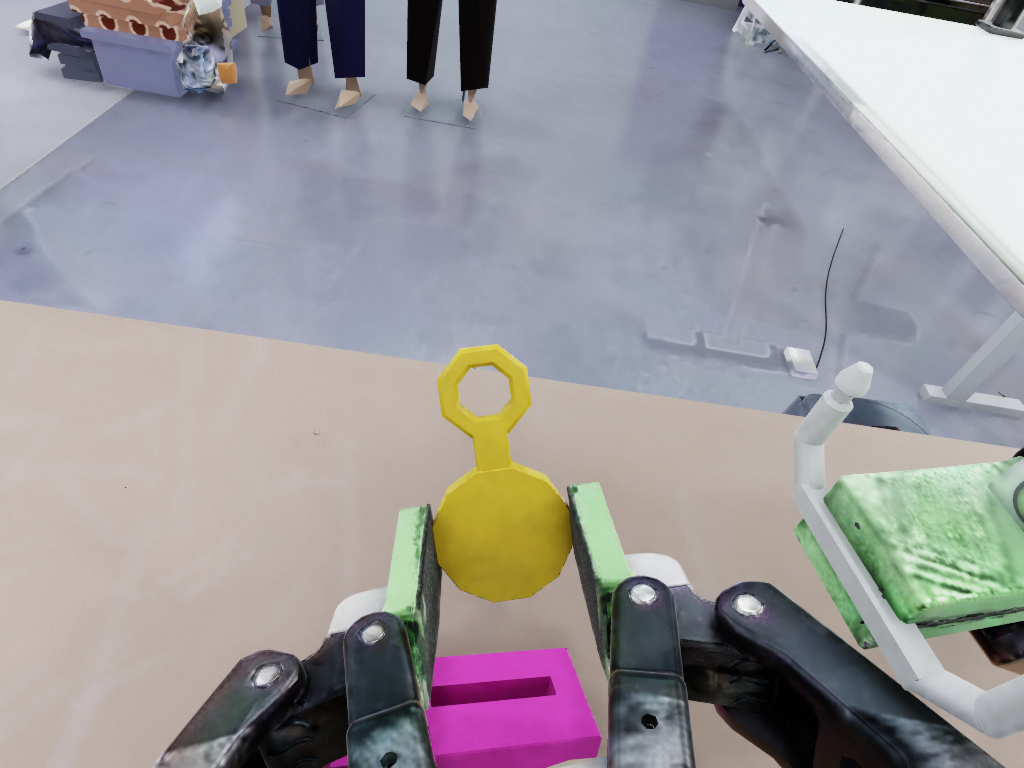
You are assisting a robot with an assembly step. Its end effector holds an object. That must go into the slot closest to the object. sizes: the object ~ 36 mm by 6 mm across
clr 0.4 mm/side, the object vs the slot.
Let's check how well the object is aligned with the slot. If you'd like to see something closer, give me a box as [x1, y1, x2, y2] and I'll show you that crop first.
[310, 190, 880, 760]
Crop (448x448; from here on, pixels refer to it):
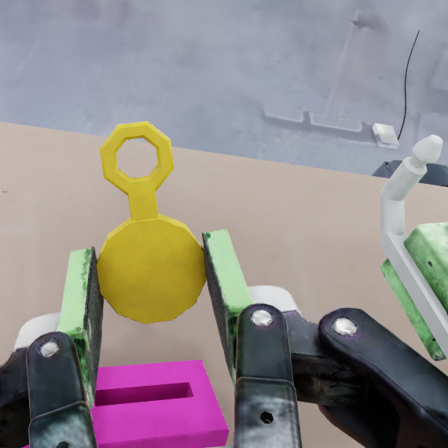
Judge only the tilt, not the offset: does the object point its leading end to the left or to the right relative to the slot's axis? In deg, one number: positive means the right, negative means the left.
16
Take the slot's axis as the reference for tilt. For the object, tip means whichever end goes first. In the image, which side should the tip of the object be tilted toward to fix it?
Left
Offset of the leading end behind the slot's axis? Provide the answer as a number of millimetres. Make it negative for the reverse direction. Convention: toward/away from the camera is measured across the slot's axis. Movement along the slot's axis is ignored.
1
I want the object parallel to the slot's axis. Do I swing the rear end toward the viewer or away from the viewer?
toward
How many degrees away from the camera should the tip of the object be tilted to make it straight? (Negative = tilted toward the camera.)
11°
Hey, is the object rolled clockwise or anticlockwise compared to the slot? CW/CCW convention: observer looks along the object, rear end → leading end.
clockwise
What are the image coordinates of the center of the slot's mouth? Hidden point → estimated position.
(144, 393)
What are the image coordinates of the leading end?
(158, 318)
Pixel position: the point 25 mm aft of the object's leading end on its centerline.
(149, 248)
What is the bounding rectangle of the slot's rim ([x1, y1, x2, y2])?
[93, 382, 194, 406]
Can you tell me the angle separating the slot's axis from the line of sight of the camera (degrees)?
42
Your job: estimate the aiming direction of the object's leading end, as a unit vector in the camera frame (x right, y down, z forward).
[0.12, 0.98, 0.15]
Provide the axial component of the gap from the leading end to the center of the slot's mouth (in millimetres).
35
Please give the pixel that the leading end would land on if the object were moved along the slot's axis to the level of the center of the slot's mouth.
(145, 392)
